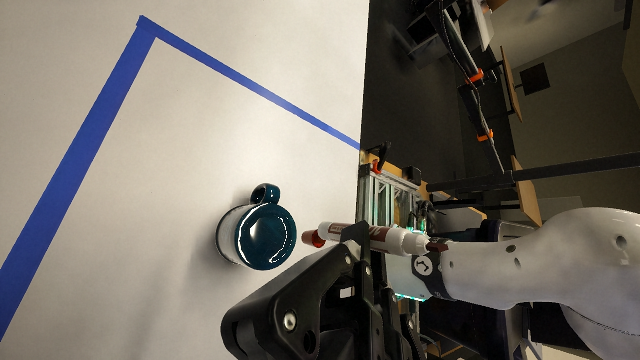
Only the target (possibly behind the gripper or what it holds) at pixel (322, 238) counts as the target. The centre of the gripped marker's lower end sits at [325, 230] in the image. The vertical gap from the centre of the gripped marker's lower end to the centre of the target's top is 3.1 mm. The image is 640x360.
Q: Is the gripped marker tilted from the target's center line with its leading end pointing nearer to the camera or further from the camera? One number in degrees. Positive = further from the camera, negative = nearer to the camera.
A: 5.2

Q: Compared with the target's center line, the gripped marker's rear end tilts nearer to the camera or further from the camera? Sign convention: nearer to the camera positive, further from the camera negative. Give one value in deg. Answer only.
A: 5.2

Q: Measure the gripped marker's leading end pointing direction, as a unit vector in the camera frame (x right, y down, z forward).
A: [-0.54, 0.12, 0.83]

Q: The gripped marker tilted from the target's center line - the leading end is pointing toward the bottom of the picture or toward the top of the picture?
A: Up

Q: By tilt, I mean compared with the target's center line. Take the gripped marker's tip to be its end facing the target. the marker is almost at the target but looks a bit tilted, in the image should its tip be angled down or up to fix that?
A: its tip should be angled down.

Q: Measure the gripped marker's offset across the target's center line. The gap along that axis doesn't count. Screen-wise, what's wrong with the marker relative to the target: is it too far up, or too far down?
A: It's too far up on the screen.

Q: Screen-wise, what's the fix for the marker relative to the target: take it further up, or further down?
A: Take it further down on the screen.

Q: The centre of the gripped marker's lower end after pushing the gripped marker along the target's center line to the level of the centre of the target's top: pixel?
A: [323, 230]
